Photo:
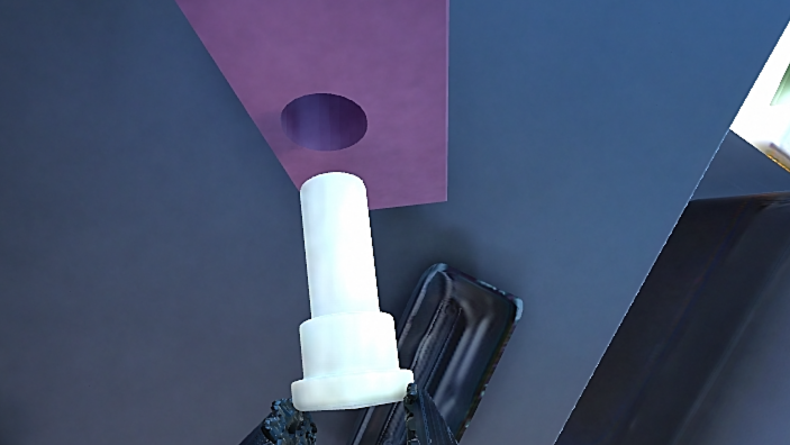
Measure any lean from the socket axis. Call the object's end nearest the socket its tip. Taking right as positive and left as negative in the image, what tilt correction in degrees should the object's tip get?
5°
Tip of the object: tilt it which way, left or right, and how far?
5° to the right
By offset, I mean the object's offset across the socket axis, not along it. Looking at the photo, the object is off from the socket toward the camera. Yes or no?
Yes
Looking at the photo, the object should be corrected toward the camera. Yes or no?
No
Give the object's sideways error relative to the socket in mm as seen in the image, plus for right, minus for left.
+1.7 mm
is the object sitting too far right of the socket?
yes
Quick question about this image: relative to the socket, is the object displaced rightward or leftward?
It's displaced rightward.
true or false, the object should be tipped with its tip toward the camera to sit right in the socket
false
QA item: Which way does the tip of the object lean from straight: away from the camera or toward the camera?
The tip leans 2° toward the camera.
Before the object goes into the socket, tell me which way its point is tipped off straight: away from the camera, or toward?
Toward
